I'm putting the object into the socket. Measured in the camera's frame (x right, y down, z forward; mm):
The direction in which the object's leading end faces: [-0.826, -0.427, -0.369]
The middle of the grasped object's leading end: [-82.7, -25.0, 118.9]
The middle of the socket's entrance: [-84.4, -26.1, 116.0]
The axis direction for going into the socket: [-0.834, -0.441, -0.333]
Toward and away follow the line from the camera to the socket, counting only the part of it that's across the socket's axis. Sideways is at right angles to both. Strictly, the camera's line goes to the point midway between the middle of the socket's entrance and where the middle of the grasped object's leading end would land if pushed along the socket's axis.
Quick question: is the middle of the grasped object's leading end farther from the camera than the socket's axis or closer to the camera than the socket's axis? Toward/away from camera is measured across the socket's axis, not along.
Farther
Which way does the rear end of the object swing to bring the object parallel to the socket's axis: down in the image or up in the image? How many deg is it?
Down, 1 degree
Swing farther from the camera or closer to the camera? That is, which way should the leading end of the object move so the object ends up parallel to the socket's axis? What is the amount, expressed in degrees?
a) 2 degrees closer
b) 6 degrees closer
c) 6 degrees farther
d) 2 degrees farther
d
